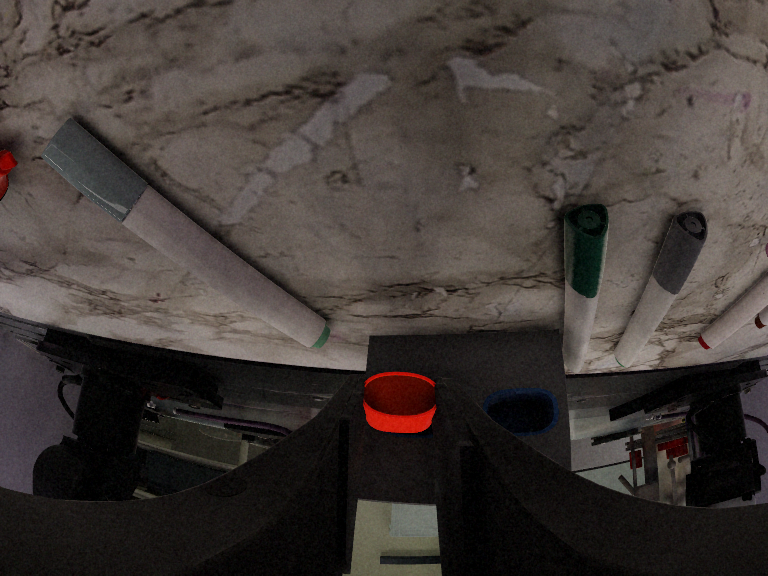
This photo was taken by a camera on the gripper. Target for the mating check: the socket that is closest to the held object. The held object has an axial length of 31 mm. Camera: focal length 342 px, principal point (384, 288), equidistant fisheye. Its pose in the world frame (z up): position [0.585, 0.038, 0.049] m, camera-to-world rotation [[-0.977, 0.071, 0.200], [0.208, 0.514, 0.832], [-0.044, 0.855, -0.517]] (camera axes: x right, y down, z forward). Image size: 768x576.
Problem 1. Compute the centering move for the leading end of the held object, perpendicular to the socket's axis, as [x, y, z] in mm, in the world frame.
[-6.2, 0.0, 0.1]

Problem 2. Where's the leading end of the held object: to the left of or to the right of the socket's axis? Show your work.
Leading end at (399, 412), socket at (415, 414)
Gap along the axis ≈ 3.5 mm
Pushed straight in, it lands at (400, 413)
Its miss has a component of 15.1 px left
Scale that way ≈ 2.45 px/mm
Offset = 15.1 / 2.45 = 6.2 mm
=> Left

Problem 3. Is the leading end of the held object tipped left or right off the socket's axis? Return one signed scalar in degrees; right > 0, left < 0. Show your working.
Leading end at (399, 412)
30 mm back along its center line: (400, 395)
If it were straight, that would be at (383, 395)
The difference has a component of 16.5 px right
At about 3.12 px/mm, that's 16.5 / 3.12 = 5.3 mm
Its tail end leans asin(5.3 / 30) = 10° that way, so its leading end points left
=> -10

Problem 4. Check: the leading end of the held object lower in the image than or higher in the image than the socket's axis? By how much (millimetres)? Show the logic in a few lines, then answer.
Leading end at (399, 412), socket at (415, 414)
Gap along the axis ≈ 3.5 mm
Pushed straight in, it lands at (400, 413)
Its miss has a component of 0.9 px toward the top of the picture
Scale that way ≈ 2.38 px/mm
Offset = 0.9 / 2.38 = 0.4 mm
=> 0.4 mm higher

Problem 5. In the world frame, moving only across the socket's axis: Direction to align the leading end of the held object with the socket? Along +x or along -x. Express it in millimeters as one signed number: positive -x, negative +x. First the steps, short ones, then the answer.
Move right ≈ 6.2 mm, along [-1.00, 0.00, -0.04]
Move toward the bottom of the picture ≈ 0.4 mm, along [-0.04, 0.00, 1.00]
x: 6.2 × -1.0 + 0.4 × -0.04 = -6.2 mm
=> 6.2

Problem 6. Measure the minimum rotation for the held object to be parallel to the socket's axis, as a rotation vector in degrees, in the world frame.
[0, 0, 10]
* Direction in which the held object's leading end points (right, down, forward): [0.03, 0.52, 0.85]
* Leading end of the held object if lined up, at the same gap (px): (414, 412)
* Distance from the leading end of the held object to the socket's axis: 6.2 mm
